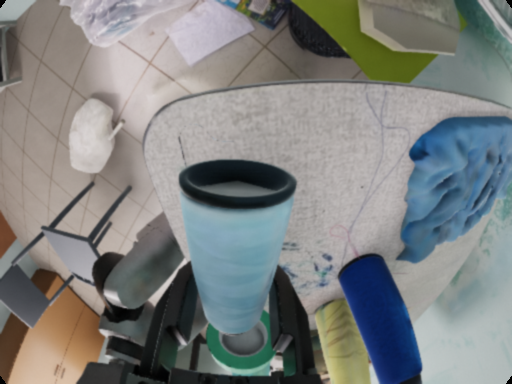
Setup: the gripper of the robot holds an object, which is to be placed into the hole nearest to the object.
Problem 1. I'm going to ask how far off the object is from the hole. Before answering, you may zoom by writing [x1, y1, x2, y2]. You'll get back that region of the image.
[80, 84, 380, 384]
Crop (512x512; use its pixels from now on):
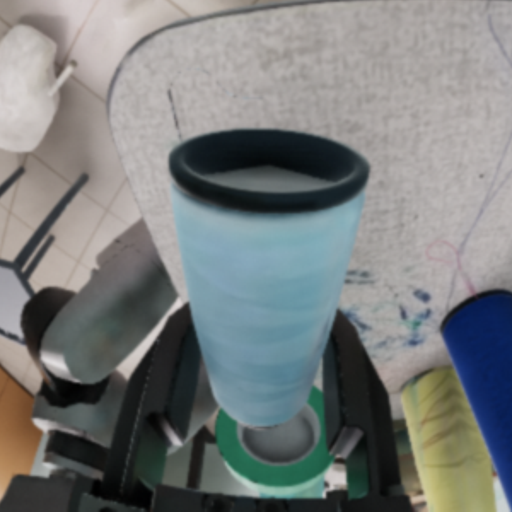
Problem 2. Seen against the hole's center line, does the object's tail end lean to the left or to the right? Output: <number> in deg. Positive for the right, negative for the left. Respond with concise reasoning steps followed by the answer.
Leading end at (260, 402)
50 mm back along its center line: (262, 321)
If it were straight, that would be at (256, 339)
The difference has a component of 5.7 px to the right
At about 3.11 px/mm, that's 5.7 / 3.11 = 1.8 mm
Its tail end leans asin(1.8 / 50) = 2° that way, so its leading end points to the left
Answer: 2
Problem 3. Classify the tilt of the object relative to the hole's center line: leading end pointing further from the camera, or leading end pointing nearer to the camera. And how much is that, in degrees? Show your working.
If it were straight, the object would be seen about 24° from end-on
It's seen about 33° from end-on
Its tail end leans 33 - 24 = 9° further from the camera, so its leading end points nearer to the camera
Answer: 9 degrees nearer
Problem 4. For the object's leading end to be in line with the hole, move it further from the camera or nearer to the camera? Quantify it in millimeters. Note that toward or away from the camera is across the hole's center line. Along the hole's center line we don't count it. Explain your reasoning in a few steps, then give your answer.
Leading end at (260, 402), hole at (278, 428)
Gap along the axis ≈ 42.3 mm
Pushed straight in, it lands at (263, 433)
Its miss has a component of 5.7 px nearer to the camera
Scale that way ≈ 1.72 px/mm
Offset = 5.7 / 1.72 = 3.3 mm
Answer: 3.3 mm further
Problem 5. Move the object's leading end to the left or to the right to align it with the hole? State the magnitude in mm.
7.8 mm right
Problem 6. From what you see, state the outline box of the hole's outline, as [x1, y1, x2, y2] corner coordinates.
[240, 395, 317, 463]
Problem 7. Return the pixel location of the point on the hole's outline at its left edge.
(239, 427)
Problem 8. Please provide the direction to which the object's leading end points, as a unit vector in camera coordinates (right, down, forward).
[-0.08, 0.92, 0.39]
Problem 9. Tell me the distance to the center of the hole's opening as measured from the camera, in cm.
20.4 cm
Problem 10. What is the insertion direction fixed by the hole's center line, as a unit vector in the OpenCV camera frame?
[-0.05, 0.85, 0.53]
